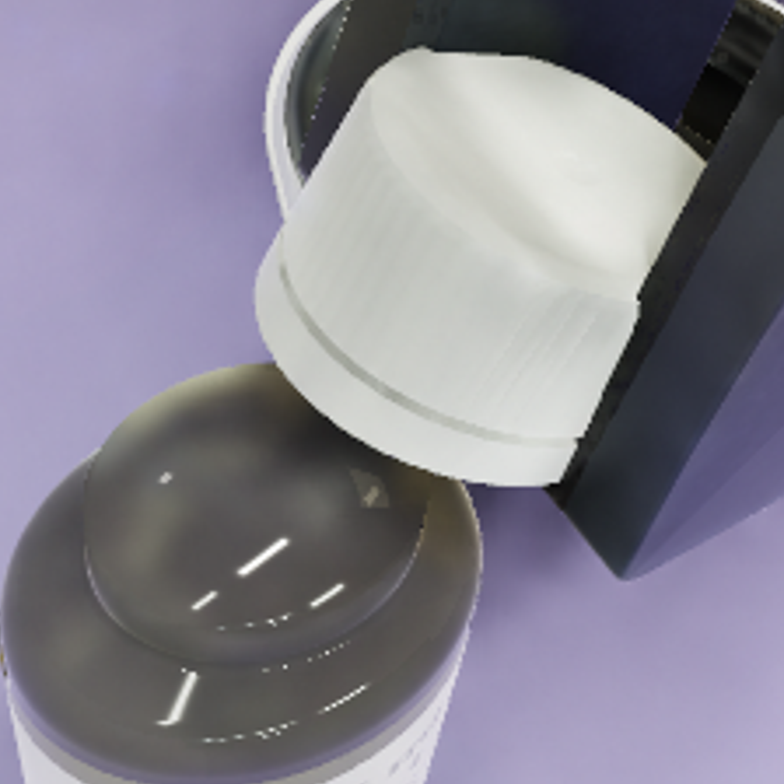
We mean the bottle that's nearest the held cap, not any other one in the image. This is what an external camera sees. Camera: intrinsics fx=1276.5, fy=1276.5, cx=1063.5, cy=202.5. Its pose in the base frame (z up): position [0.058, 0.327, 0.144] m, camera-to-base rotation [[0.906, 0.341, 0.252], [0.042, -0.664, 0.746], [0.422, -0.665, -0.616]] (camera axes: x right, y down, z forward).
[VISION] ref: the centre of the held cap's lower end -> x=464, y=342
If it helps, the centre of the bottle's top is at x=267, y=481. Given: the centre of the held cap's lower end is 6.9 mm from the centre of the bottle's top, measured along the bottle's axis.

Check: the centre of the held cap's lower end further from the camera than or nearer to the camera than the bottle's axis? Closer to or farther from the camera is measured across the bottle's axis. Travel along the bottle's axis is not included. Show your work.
Leading end at x=464, y=342, bottle at x=267, y=481
Gap along the axis ≈ 6.9 mm
Pushed straight on, it lands at x=449, y=411
Its miss has a component of 78.4 px further from the camera
Scale that way ≈ 15.17 px/mm
Offset = 78.4 / 15.17 = 5.2 mm
Answer: Further
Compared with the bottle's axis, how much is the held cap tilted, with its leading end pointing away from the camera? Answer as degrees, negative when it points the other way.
-12
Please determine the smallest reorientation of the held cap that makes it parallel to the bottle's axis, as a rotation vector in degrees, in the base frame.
[16, -12, 0]
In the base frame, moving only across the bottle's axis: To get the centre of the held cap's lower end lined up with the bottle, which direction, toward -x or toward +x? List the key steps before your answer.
Move to the right ≈ -8.6 mm, along [0.96, 0.29, 0.00]
Move further from the camera ≈ -5.2 mm, along [-0.29, 0.96, 0.00]
x: -8.6 × 0.96 + -5.2 × -0.29 = -6.7 mm
Answer: -x
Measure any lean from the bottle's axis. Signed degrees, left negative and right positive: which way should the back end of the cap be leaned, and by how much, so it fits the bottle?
-16°
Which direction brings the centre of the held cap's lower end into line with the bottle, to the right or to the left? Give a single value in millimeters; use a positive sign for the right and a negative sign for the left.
-8.6
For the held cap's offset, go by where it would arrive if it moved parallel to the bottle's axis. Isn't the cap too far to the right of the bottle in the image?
Yes
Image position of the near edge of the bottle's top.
x=239, y=622
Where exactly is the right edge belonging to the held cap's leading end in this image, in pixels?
x=642, y=393
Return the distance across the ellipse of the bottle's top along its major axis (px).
350
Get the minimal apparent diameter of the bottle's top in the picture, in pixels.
253
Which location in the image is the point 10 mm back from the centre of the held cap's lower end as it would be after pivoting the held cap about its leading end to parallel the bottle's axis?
x=490, y=226
